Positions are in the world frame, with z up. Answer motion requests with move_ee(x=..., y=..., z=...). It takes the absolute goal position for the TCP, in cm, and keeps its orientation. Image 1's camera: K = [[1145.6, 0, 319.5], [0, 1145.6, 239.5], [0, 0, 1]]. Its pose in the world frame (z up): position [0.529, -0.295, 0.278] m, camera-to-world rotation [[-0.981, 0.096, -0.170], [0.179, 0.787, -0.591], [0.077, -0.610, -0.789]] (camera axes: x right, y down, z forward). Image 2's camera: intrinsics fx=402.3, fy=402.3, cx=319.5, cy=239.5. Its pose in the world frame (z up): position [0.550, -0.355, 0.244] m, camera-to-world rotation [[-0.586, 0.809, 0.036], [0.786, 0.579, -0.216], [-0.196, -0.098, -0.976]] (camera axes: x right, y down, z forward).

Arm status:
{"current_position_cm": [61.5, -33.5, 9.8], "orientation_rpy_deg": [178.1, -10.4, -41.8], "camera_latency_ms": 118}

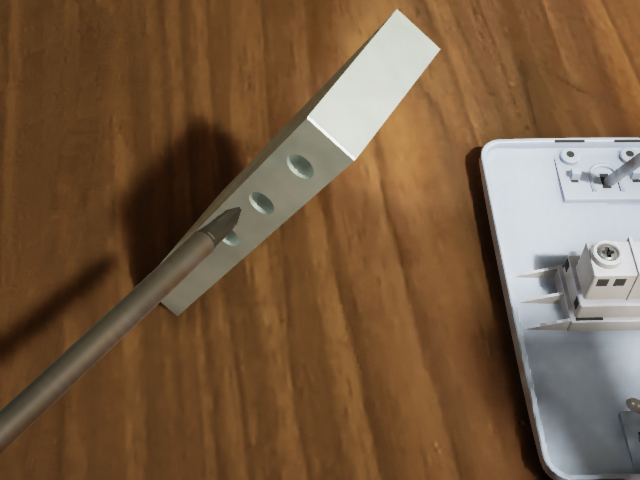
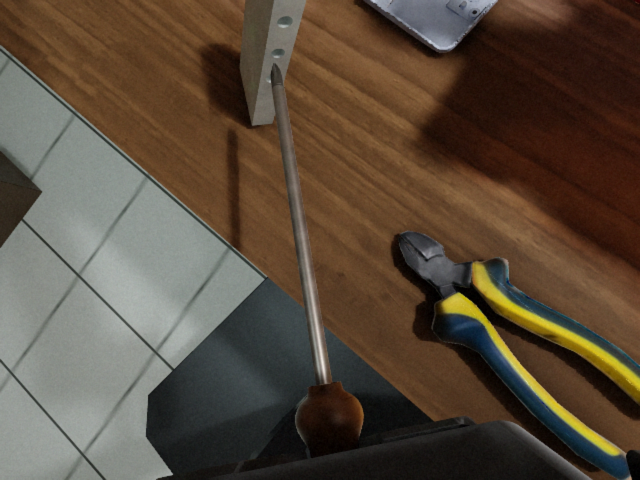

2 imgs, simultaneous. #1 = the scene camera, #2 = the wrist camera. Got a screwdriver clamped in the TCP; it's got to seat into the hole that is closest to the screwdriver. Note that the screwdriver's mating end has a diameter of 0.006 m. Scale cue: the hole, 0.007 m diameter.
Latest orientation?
[178.1, -10.4, -41.8]
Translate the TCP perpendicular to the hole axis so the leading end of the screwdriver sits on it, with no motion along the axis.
move_ee(x=61.3, y=-33.3, z=9.6)
